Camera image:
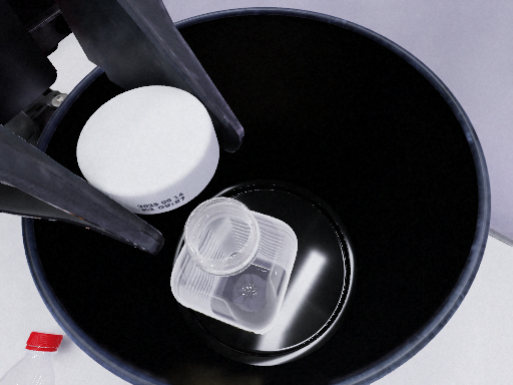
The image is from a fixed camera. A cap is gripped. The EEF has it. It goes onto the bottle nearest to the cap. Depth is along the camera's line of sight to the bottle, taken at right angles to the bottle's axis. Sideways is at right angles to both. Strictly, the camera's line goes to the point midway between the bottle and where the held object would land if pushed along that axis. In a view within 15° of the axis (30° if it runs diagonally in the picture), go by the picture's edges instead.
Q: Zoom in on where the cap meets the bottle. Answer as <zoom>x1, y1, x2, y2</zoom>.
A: <zoom>40, 30, 300, 290</zoom>
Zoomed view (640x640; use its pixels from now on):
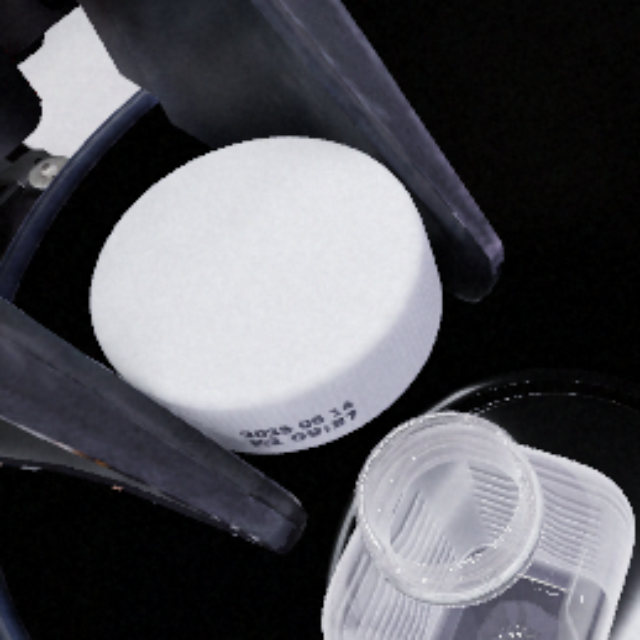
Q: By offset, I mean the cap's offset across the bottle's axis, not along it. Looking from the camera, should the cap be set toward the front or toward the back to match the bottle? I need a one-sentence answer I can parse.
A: It should be set toward the front.
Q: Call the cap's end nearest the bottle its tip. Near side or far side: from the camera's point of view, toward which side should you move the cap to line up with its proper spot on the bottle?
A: Near side
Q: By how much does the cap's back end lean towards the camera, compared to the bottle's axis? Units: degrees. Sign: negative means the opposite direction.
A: 0
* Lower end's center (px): (292, 314)
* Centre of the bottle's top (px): (441, 487)
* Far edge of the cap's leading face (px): (240, 216)
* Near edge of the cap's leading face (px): (355, 430)
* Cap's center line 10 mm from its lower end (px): (263, 268)
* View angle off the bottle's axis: 22°
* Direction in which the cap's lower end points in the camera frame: [0.06, 0.44, 0.89]
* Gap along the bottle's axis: 60 mm
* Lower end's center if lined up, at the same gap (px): (364, 330)
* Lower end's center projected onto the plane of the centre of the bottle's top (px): (394, 475)
